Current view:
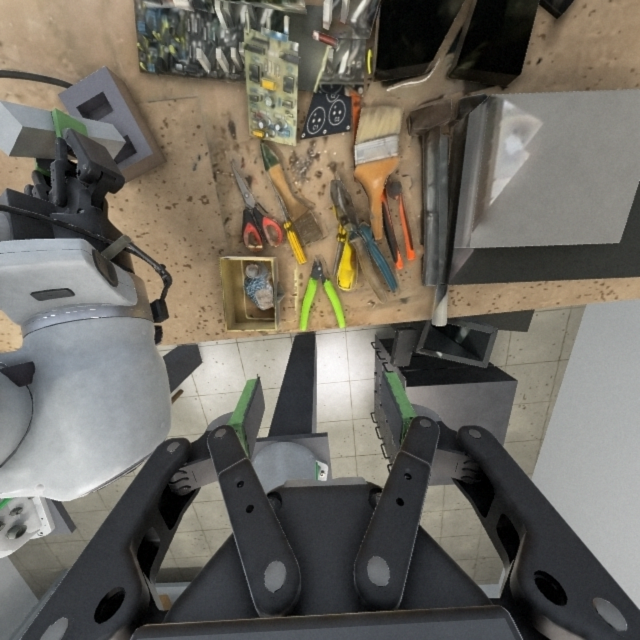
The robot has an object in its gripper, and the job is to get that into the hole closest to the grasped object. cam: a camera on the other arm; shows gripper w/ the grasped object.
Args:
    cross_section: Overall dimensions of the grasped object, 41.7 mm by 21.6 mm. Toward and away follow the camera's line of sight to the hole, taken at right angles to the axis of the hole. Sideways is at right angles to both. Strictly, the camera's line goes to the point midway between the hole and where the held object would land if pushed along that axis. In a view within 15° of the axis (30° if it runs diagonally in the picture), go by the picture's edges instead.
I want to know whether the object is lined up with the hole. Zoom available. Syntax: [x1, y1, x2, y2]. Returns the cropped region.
[0, 0, 190, 190]
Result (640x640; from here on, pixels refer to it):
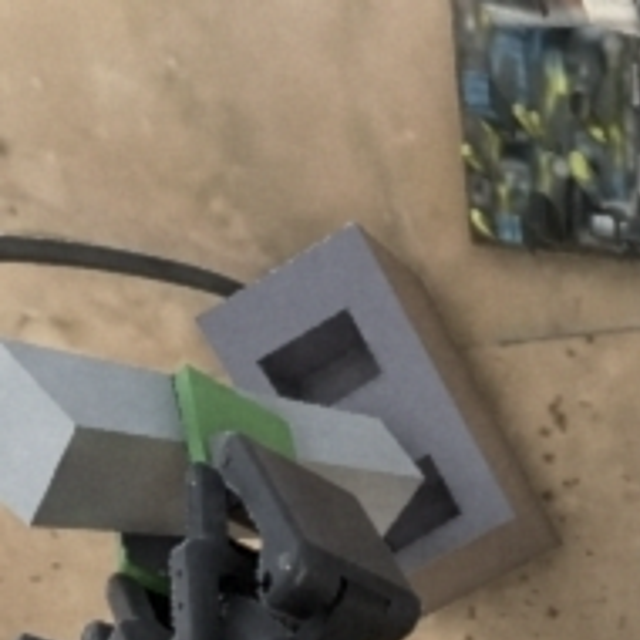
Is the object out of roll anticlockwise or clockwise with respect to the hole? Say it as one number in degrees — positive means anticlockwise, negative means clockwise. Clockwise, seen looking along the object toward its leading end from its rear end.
8
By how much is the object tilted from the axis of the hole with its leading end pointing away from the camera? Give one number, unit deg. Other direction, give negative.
-1
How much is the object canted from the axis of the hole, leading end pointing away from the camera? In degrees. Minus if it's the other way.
-1
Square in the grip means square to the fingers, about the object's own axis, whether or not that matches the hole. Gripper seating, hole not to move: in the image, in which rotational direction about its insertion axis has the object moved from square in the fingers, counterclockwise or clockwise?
Counterclockwise
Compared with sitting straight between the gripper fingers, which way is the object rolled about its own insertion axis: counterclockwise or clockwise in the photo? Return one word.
counterclockwise
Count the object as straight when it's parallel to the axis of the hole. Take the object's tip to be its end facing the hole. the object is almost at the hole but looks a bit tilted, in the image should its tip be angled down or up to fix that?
its tip should be angled down.
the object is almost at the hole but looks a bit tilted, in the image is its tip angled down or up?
its tip is angled up.
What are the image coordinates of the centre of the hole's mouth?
(403, 509)
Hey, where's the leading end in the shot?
(375, 486)
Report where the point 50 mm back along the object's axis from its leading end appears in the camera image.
(242, 468)
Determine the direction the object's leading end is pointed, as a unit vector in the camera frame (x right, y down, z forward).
[0.13, -0.53, 0.84]
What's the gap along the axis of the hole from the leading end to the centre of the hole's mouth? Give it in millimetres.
11.1 mm
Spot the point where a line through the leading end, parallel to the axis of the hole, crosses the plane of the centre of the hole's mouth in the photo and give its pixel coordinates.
(399, 498)
